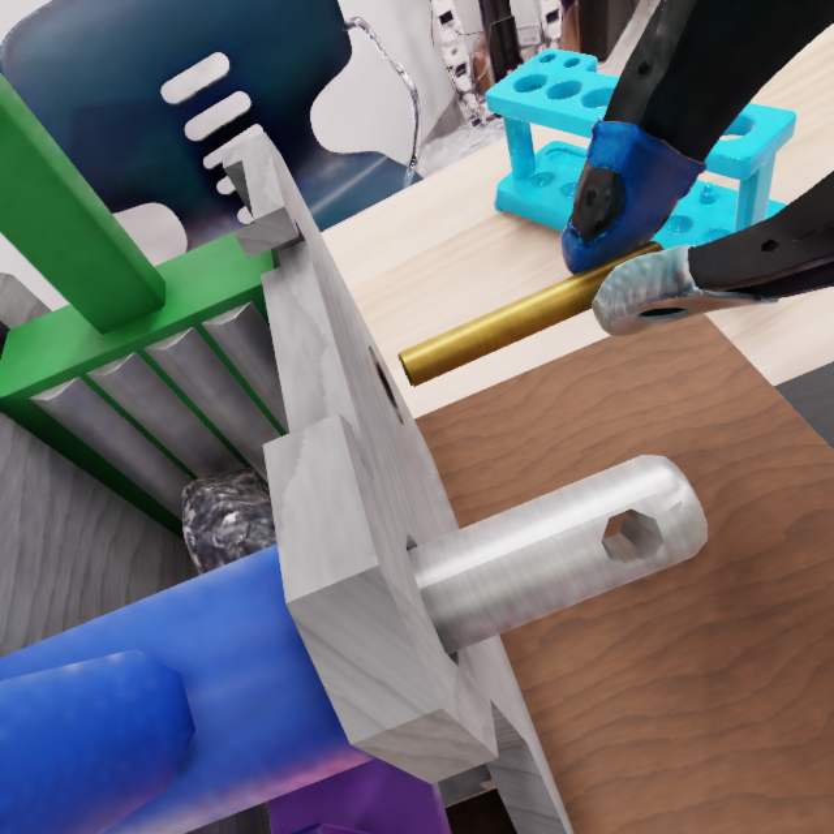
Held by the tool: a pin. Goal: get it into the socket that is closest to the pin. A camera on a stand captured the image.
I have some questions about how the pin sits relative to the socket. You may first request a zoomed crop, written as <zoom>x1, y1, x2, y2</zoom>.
<zoom>340, 290, 570, 520</zoom>
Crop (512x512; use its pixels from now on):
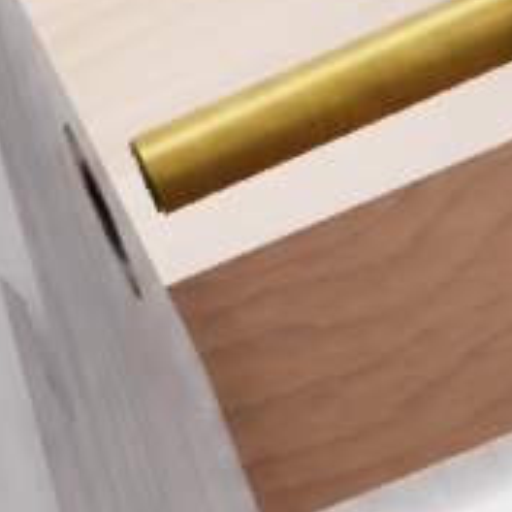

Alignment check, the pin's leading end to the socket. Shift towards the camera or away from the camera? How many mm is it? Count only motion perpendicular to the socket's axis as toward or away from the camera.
Hard to tell from this view: somewhere between 5 mm towards and 9 mm away. A closer look or another angle would help.

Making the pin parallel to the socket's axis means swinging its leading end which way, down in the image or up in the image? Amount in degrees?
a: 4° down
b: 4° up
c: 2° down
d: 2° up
d

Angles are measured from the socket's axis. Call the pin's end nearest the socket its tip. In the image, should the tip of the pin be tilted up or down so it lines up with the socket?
up

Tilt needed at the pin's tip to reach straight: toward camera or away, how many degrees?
Away, 4°

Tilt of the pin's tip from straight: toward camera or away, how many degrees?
Toward, 4°
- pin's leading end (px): (142, 179)
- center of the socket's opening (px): (101, 212)
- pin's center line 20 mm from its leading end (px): (336, 93)
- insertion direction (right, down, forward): [-0.93, 0.37, 0.06]
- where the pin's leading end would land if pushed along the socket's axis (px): (96, 198)
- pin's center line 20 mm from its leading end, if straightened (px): (340, 98)
